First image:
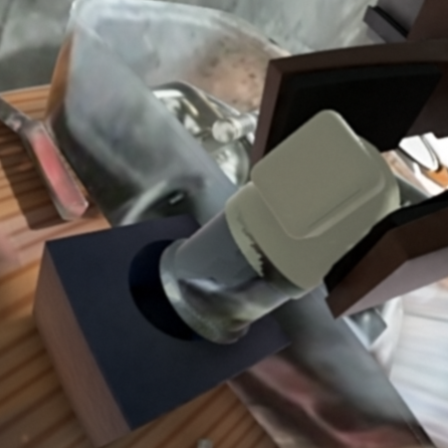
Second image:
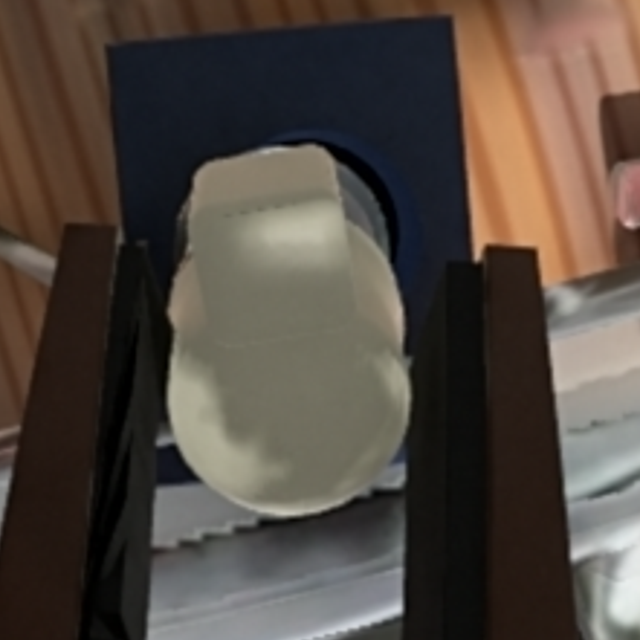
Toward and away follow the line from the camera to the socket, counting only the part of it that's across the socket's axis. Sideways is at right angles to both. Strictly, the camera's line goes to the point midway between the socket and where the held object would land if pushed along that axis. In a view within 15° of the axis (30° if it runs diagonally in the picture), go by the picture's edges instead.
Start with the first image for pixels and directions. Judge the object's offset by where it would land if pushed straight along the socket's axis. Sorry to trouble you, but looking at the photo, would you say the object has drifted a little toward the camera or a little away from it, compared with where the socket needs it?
toward
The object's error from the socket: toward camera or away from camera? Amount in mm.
Toward camera, 0.9 mm.
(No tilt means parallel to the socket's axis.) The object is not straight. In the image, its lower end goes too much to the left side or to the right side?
left
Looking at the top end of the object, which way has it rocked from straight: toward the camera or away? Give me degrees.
Away from the camera, 17°
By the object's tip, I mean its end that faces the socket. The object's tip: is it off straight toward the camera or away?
Toward, by 17°.
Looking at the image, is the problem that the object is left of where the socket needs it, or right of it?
It's right of it.
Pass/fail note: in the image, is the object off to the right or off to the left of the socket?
Off to the right
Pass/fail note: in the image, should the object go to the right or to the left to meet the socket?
To the left
